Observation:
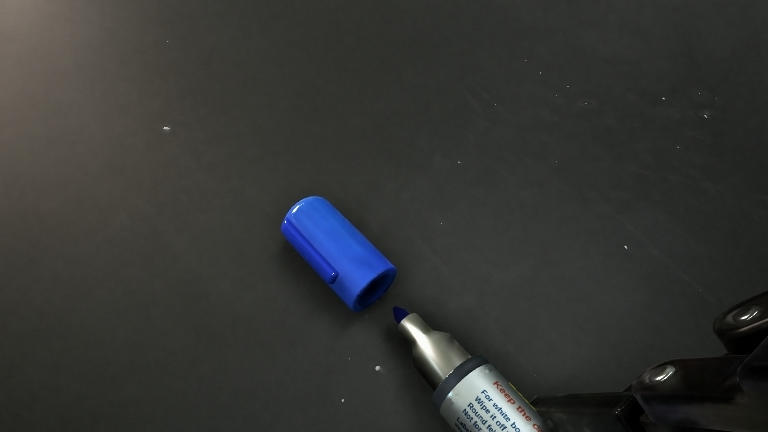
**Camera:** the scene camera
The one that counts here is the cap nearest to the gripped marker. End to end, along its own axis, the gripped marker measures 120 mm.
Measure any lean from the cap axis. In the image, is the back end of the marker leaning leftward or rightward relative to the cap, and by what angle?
Leftward, 2.2°
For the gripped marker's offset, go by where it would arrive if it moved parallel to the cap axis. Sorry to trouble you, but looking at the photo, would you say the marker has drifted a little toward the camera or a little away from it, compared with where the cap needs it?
away
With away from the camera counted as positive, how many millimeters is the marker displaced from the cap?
2 mm
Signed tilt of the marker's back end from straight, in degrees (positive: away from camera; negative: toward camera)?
-11.4°
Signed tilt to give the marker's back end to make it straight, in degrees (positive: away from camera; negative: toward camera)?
+11.4°
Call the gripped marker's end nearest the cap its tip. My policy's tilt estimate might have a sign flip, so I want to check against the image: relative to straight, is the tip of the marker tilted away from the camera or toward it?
The tip is tilted away from the camera.
